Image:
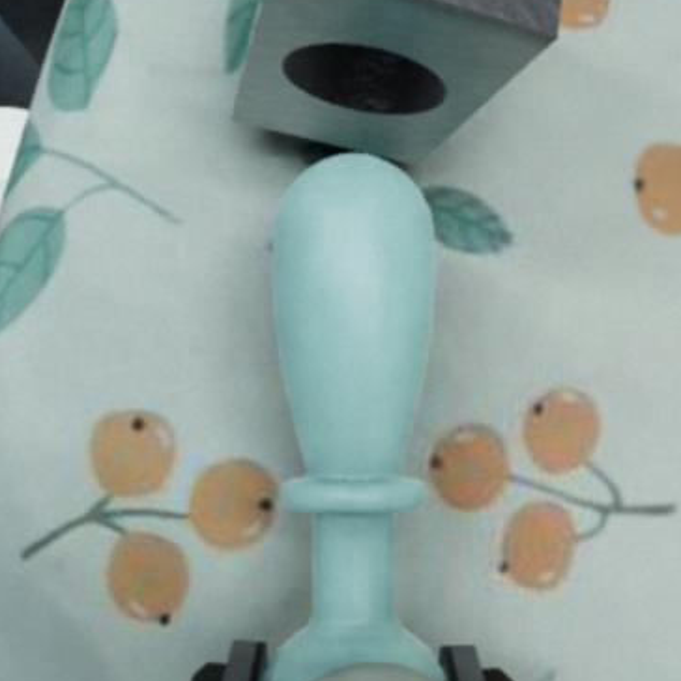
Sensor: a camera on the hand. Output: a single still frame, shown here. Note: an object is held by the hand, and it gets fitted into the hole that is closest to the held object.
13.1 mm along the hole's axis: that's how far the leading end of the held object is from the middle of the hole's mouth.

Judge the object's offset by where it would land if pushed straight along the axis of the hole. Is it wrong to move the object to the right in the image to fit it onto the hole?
Yes

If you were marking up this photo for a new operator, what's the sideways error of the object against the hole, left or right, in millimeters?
Right, 0.9 mm

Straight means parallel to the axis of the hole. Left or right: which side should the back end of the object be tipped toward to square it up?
Left

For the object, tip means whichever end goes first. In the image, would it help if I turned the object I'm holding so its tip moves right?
Yes

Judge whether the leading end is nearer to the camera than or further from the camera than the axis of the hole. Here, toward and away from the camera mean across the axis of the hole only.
Further

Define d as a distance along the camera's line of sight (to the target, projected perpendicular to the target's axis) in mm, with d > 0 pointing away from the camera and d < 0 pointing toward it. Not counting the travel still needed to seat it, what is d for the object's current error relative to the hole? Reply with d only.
8.7

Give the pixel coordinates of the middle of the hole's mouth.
(364, 81)

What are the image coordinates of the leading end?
(354, 156)

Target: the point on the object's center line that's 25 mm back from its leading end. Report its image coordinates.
(353, 277)

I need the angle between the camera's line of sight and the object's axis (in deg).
71°

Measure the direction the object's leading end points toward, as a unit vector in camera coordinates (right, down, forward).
[0.01, -0.99, 0.13]

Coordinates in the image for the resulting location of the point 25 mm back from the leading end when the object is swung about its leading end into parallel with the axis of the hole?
(331, 275)

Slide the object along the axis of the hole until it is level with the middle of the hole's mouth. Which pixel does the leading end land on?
(365, 98)

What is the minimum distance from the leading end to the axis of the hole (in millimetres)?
8.7 mm
